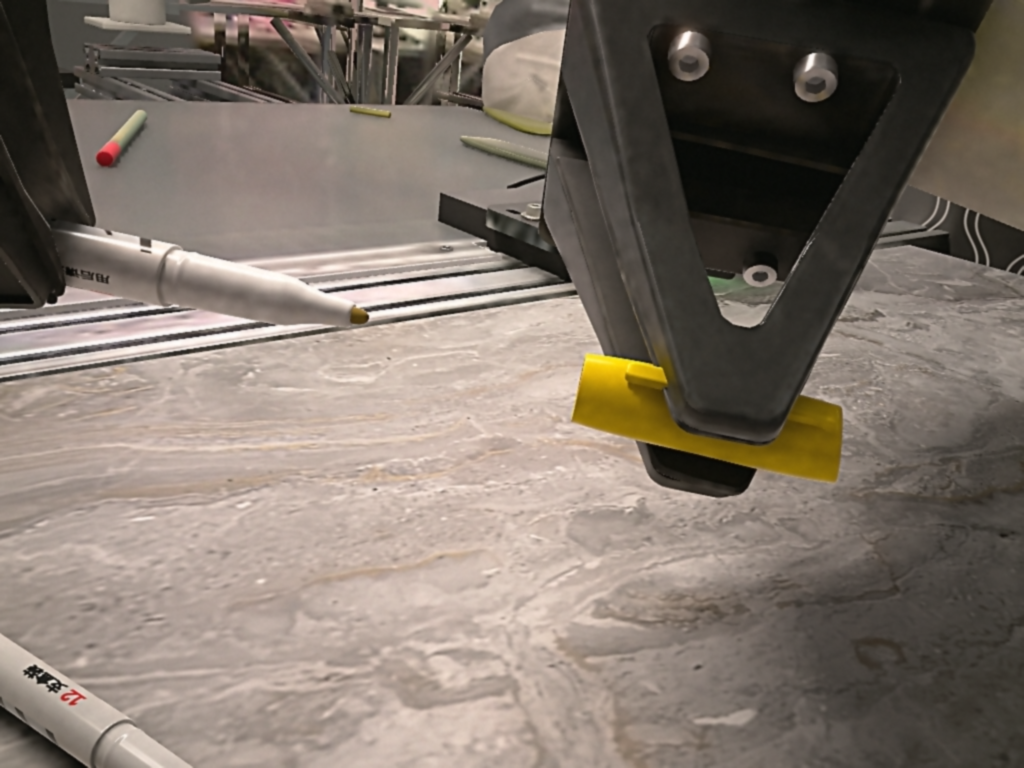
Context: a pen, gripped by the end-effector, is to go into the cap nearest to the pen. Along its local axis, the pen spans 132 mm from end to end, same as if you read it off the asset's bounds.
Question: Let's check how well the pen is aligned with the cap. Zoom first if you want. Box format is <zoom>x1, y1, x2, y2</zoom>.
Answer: <zoom>130, 130, 750, 750</zoom>
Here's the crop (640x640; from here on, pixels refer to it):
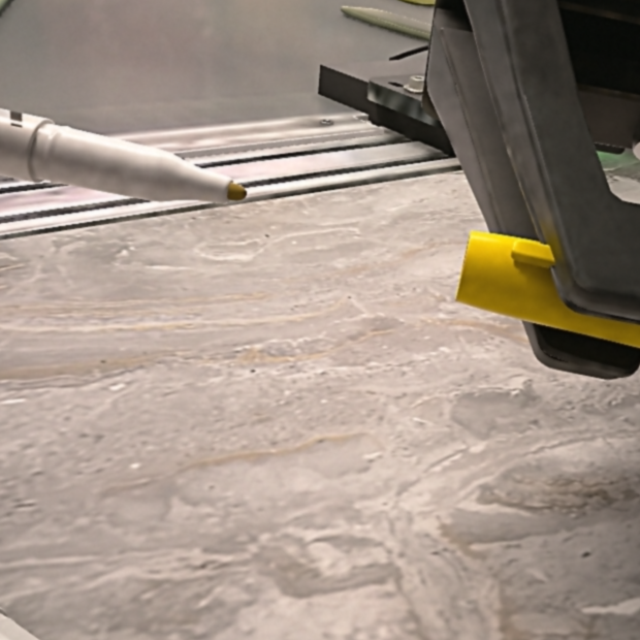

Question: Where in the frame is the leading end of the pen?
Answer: [246, 194]

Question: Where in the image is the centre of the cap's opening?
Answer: [462, 266]

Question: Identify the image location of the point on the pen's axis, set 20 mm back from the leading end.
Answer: [120, 167]

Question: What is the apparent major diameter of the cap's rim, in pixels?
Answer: 64

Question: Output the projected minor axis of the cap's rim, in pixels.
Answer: 1

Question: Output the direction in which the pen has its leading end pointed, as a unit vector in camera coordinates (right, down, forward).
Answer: [0.97, 0.21, -0.08]

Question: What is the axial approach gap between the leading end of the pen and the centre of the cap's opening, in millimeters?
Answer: 34.0

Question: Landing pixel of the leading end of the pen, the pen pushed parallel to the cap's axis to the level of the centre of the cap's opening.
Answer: [468, 242]

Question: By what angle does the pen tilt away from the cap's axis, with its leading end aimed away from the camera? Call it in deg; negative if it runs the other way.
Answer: -1

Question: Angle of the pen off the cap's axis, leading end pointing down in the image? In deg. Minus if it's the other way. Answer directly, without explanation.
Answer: 0
